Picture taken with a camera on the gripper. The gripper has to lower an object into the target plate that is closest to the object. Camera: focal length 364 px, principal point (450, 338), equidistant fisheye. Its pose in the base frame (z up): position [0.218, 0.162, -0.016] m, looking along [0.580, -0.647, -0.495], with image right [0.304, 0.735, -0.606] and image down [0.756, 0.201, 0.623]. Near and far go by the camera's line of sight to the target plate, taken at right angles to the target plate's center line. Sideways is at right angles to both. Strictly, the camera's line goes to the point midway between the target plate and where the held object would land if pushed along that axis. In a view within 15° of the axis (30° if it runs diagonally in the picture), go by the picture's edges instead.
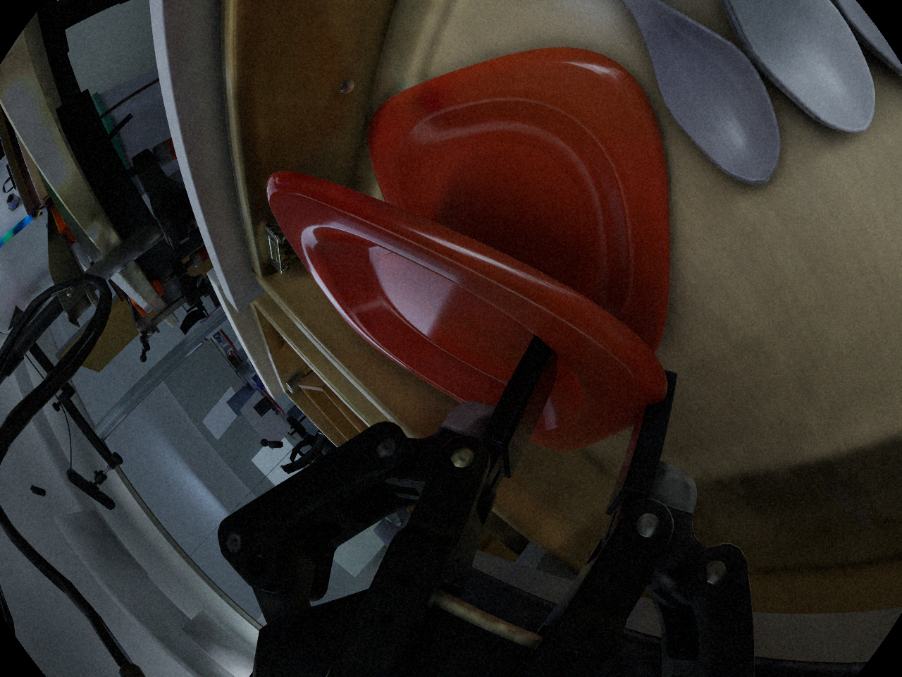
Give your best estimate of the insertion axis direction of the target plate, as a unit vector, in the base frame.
[0.00, 0.00, -1.00]

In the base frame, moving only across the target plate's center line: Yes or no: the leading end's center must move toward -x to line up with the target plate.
Yes

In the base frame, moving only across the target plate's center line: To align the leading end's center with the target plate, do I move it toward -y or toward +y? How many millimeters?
4.3 mm -y

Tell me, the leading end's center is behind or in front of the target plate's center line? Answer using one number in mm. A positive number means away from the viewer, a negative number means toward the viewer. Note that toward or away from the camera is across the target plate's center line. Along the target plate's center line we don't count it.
6.6

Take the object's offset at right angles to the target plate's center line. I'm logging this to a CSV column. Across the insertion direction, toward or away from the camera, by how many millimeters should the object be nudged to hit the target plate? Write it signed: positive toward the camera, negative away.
6.6

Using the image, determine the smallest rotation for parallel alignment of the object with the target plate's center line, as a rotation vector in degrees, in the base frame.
[-2, -15, 0]

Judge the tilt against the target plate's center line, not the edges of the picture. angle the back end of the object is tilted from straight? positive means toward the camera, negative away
-11°

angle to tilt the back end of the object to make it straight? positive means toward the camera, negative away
+11°

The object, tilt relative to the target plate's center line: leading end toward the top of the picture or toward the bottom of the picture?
Up

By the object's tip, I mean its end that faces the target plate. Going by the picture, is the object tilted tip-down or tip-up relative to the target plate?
tip-up

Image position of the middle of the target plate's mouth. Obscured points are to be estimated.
(499, 233)

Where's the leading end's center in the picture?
(457, 322)

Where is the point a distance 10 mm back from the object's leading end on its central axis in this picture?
(444, 341)

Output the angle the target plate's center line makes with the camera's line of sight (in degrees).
43

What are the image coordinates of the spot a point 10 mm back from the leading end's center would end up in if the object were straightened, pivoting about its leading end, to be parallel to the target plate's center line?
(442, 337)
